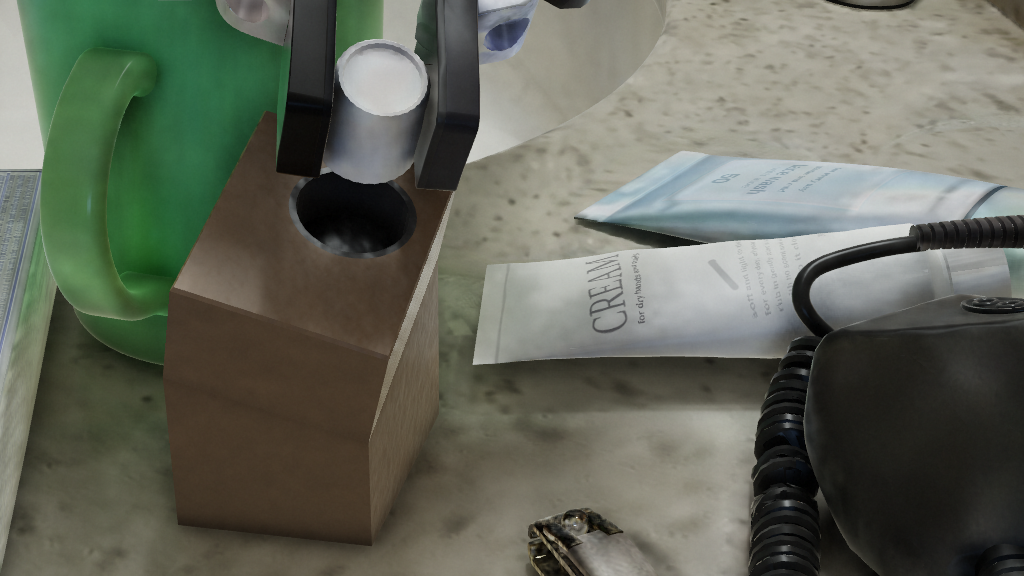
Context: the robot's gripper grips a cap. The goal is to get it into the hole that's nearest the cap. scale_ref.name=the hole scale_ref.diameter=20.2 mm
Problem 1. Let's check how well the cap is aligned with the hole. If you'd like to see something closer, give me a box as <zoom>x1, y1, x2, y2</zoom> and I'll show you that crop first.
<zoom>200, 0, 580, 380</zoom>
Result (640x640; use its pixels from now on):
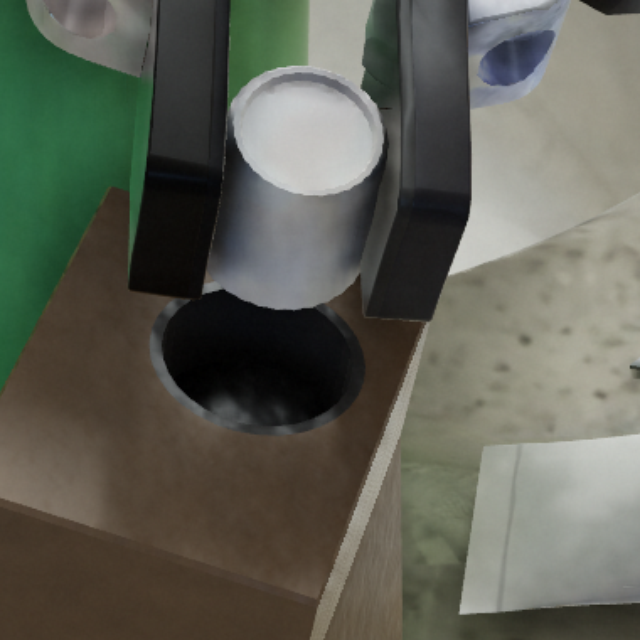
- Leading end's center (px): (278, 232)
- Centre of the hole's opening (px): (258, 355)
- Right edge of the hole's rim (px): (352, 374)
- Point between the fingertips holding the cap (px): (293, 256)
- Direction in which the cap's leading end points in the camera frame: [-0.22, 0.41, 0.88]
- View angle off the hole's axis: 43.9 degrees
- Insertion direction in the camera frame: [-0.21, 0.65, 0.74]
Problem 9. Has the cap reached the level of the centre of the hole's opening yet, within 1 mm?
No
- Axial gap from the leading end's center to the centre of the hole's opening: 18 mm
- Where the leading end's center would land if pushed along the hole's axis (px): (254, 355)
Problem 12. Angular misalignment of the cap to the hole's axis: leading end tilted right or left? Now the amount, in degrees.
2.3 degrees left
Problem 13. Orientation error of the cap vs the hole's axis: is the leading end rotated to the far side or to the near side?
Far side
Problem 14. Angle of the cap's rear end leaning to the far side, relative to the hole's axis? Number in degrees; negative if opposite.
-15.6
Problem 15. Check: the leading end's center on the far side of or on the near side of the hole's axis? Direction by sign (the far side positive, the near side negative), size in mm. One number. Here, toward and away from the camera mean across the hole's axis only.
0
